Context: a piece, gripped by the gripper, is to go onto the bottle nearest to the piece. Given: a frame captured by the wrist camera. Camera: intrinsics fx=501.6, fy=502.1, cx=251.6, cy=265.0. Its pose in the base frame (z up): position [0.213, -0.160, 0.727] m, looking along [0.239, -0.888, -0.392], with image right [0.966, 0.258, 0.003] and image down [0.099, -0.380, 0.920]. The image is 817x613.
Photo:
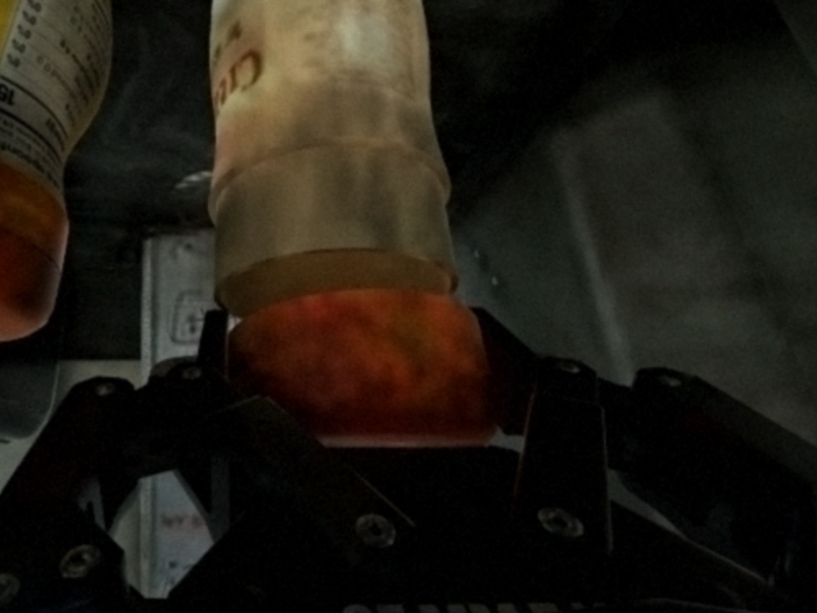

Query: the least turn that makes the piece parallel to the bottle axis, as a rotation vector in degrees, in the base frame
[6, 1, 0]
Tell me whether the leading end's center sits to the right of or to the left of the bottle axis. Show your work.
Leading end at x=347, y=341, bottle at x=331, y=297
Gap along the axis ≈ 9.6 mm
Pushed straight on, it lands at x=344, y=311
Its miss has a component of 12.0 px right
Scale that way ≈ 3.32 px/mm
Offset = 12.0 / 3.32 = 3.6 mm
Answer: right
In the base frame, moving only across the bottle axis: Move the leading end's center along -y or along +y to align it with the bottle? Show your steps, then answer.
Move right ≈ -3.6 mm, along [0.90, 0.43, 0.00]
Move to the far side ≈ -14.0 mm, along [0.43, -0.90, 0.00]
y: -3.6 × 0.43 + -14.0 × -0.9 = 11.1 mm
Answer: +y
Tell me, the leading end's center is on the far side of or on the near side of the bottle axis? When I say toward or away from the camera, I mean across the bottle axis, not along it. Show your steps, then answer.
Leading end at x=347, y=341, bottle at x=331, y=297
Gap along the axis ≈ 9.6 mm
Pushed straight on, it lands at x=344, y=311
Its miss has a component of 14.5 px to the far side
Scale that way ≈ 1.03 px/mm
Offset = 14.5 / 1.03 = 14.1 mm
Answer: far side
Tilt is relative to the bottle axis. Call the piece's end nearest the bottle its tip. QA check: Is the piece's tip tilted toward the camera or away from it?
The tip is tilted 5° away from the camera.
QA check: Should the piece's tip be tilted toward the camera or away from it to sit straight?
The tip should be tilted 5° toward the camera.
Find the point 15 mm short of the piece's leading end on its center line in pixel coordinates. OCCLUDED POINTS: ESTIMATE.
x=352, y=389
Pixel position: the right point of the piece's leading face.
x=475, y=331
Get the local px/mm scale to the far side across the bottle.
1.1
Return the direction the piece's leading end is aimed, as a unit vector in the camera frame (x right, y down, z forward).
[-0.01, -0.88, 0.48]
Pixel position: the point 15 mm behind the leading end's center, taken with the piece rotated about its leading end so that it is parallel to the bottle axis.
x=351, y=390
